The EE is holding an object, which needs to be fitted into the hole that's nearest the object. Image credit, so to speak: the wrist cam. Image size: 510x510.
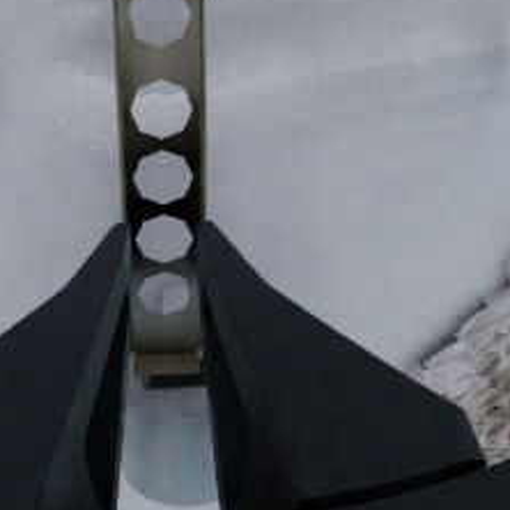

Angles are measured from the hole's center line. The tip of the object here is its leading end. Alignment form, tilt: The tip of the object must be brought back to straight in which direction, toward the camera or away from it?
The tip must be brought back 7.4° toward the camera.
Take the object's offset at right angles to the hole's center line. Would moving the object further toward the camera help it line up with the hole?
No
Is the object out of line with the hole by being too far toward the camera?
Yes
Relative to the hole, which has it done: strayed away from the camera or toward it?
toward
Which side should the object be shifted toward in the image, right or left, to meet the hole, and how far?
Right, 4.9 mm
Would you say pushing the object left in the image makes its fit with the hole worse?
Yes
